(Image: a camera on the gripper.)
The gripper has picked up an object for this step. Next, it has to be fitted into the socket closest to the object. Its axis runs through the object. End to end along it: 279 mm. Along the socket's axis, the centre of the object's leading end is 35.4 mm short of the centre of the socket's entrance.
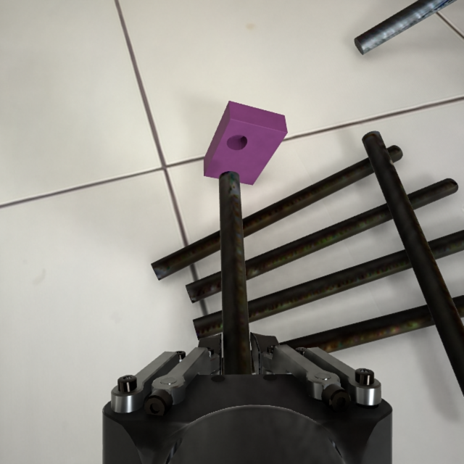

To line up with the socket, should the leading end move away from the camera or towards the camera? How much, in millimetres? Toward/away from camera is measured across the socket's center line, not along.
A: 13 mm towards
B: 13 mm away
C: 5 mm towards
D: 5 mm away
C
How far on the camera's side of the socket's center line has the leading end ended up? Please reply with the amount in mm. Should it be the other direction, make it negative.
-5
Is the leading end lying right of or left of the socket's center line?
left
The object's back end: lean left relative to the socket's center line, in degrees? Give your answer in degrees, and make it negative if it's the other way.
1
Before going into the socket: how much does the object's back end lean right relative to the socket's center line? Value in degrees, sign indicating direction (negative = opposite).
-1
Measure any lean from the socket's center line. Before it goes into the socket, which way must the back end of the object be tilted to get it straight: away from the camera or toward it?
The back end must be tilted 3° away from the camera.
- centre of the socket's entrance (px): [237, 142]
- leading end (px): [229, 178]
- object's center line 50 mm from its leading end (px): [231, 227]
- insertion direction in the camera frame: [-0.05, -0.87, 0.50]
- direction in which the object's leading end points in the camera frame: [-0.04, -0.84, 0.55]
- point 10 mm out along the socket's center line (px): [238, 151]
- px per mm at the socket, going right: 1.1
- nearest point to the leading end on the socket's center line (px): [239, 174]
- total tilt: 3°
